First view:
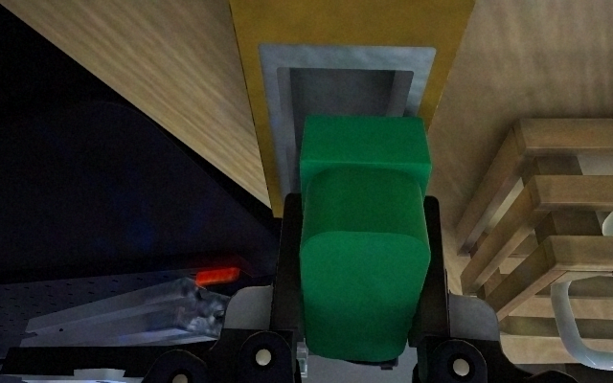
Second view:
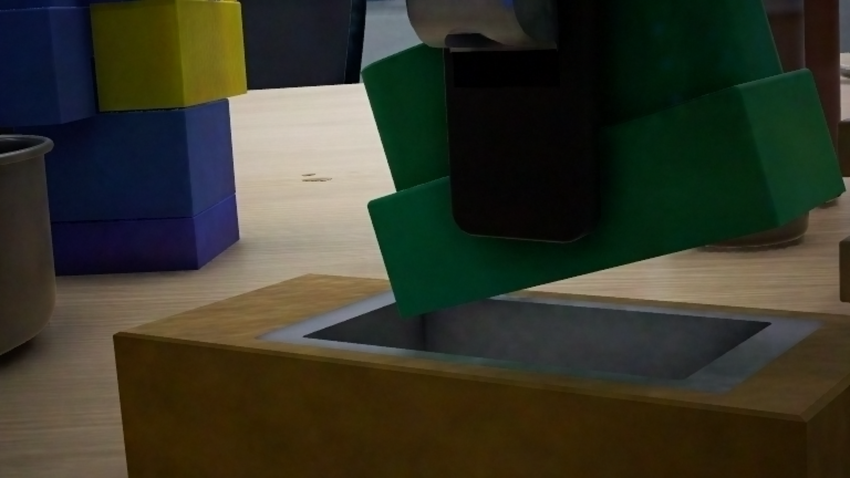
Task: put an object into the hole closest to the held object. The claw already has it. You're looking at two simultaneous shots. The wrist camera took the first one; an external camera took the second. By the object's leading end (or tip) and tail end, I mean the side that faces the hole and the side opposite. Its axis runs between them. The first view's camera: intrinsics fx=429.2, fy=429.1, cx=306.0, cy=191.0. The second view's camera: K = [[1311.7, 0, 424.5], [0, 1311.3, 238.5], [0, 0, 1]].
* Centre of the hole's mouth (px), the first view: (339, 147)
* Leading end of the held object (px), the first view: (357, 198)
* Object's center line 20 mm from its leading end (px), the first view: (358, 249)
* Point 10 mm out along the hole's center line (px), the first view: (338, 175)
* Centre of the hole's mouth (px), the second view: (530, 330)
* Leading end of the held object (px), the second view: (617, 256)
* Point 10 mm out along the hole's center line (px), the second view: (527, 266)
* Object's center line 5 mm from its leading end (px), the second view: (607, 224)
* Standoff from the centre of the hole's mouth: 10.9 mm
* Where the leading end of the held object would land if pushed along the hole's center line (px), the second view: (620, 326)
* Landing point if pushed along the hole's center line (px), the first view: (357, 169)
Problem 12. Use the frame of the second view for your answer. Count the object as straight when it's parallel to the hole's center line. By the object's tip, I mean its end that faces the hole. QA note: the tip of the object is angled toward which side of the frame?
Right
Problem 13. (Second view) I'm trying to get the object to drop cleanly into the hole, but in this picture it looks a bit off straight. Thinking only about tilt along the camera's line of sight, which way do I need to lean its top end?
Toward the camera
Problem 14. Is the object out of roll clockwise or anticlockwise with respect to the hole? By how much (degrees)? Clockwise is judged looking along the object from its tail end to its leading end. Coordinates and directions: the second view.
Anticlockwise, 1°
